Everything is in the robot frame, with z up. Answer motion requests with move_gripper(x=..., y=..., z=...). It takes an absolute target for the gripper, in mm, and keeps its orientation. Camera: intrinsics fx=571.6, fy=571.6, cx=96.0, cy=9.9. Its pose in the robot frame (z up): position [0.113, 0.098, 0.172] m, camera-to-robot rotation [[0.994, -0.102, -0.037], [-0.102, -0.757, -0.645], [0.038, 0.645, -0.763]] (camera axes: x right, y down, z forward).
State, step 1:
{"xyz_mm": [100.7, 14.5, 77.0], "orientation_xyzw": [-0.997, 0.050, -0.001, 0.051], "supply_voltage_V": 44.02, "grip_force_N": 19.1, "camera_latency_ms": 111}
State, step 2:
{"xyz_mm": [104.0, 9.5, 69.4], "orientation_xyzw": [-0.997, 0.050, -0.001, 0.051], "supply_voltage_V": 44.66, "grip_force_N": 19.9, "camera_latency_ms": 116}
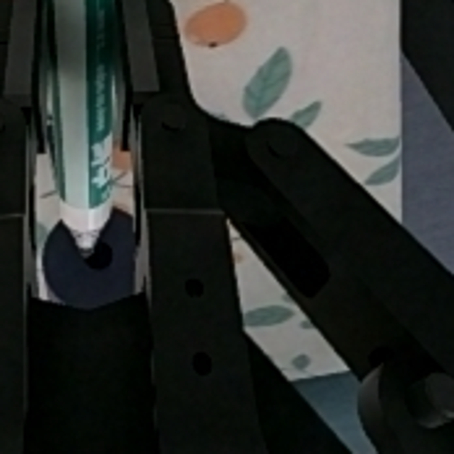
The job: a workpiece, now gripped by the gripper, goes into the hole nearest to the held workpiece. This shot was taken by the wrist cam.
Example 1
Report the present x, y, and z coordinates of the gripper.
[104.0, 9.5, 69.4]
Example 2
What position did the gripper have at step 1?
[100.7, 14.5, 77.0]
